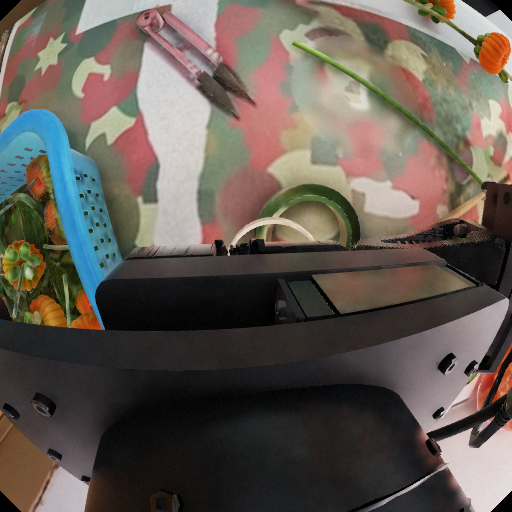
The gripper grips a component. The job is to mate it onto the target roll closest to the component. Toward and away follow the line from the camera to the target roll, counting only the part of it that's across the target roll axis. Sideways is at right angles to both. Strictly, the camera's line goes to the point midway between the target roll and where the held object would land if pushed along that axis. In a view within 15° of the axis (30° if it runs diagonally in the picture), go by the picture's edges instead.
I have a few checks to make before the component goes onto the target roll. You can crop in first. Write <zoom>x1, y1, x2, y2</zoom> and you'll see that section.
<zoom>90, 80, 380, 370</zoom>
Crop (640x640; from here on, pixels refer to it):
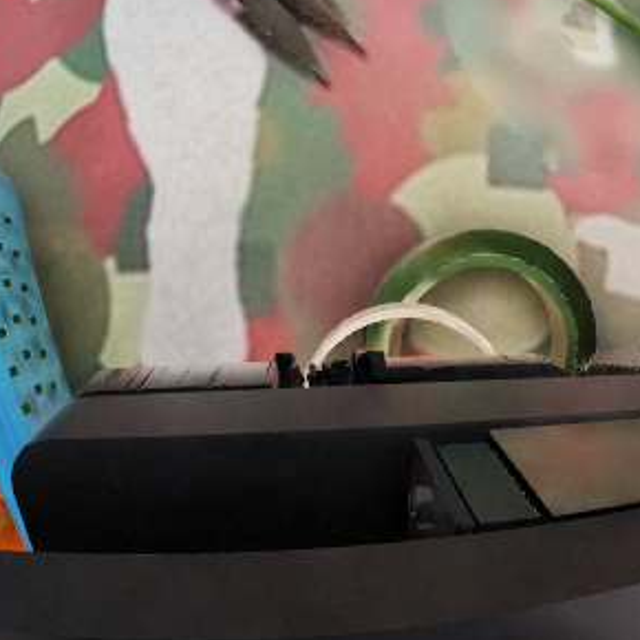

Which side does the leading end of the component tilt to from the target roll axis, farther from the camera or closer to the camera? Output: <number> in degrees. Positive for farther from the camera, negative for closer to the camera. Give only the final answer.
4.2

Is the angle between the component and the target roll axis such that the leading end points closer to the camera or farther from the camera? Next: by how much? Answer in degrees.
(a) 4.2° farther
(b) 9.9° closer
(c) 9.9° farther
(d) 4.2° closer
a

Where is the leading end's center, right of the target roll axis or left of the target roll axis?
left

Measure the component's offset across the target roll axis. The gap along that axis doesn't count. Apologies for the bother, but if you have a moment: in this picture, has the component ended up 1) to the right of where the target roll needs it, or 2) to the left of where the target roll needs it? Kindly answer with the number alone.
2
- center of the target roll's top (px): [486, 352]
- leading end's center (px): [403, 405]
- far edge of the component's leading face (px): [442, 489]
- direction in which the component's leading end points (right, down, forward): [0.02, -0.25, 0.97]
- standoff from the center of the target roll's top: 9 mm
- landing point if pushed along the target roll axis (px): [401, 393]
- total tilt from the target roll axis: 4.3°
